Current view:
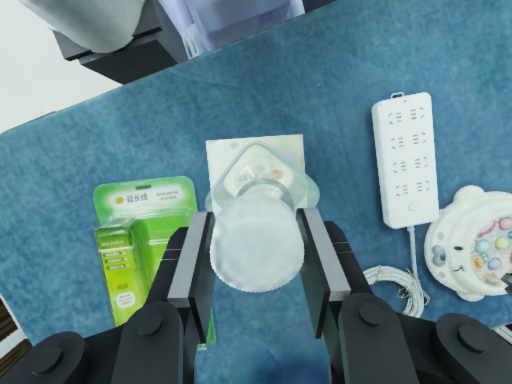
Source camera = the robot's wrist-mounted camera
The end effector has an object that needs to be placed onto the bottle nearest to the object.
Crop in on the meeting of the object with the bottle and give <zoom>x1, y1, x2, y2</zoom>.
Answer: <zoom>170, 170, 330, 330</zoom>
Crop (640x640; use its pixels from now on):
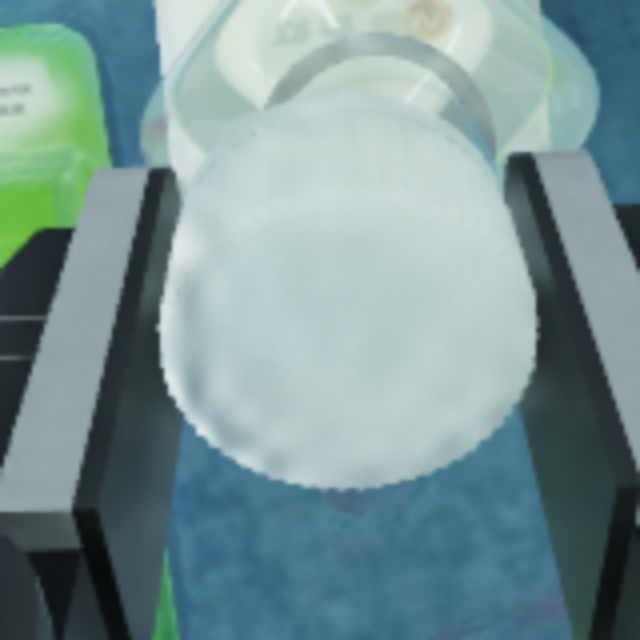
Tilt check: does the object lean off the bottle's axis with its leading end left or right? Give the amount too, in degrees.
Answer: 1° left
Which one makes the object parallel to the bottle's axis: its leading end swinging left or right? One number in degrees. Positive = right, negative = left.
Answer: 1
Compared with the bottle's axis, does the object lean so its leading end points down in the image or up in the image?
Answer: Up
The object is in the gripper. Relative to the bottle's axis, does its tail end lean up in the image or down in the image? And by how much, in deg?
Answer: 16° down
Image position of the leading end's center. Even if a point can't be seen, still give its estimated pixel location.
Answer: (343,237)
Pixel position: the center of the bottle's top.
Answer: (376,153)
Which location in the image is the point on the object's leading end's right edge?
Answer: (505,235)
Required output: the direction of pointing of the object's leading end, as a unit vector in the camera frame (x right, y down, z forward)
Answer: [-0.03, -0.43, 0.90]
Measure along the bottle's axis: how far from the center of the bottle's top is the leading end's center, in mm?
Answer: Can't tell exactly when looking along the axis: probably 32 to 46 mm. A look from the side would help.
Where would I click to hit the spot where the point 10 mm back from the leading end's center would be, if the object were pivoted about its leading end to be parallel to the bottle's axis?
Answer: (345,273)
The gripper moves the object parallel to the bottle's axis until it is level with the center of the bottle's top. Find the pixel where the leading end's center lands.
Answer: (339,152)
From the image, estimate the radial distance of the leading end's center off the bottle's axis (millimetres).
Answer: 4.8
